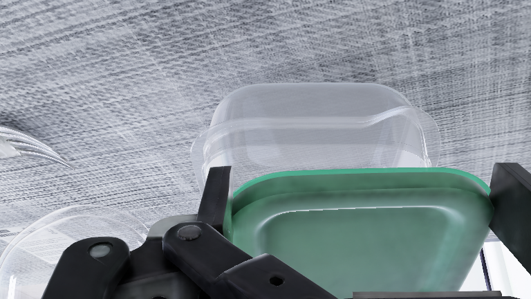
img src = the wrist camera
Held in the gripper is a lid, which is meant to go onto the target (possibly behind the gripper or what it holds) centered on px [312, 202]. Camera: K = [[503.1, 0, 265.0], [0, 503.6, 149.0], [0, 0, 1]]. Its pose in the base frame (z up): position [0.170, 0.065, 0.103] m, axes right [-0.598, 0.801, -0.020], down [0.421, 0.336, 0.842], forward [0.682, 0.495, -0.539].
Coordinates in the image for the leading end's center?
(349, 250)
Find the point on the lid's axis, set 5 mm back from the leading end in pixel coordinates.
(351, 262)
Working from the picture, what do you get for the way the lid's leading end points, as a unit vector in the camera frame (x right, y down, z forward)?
[-0.01, -0.71, 0.70]
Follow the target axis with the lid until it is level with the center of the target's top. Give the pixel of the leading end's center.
(346, 200)
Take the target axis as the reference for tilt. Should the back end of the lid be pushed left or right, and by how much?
Left, 3°
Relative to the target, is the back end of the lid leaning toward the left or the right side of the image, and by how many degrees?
Toward the right side, 3 degrees
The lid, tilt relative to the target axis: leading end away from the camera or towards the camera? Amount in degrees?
away, 12 deg
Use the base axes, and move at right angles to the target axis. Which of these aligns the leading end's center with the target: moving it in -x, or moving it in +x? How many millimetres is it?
+x, 9 mm
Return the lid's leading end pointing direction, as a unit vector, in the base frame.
[0.19, 0.10, -0.98]
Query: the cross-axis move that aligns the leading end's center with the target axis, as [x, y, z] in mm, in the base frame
[9.2, -9.0, 0.0]
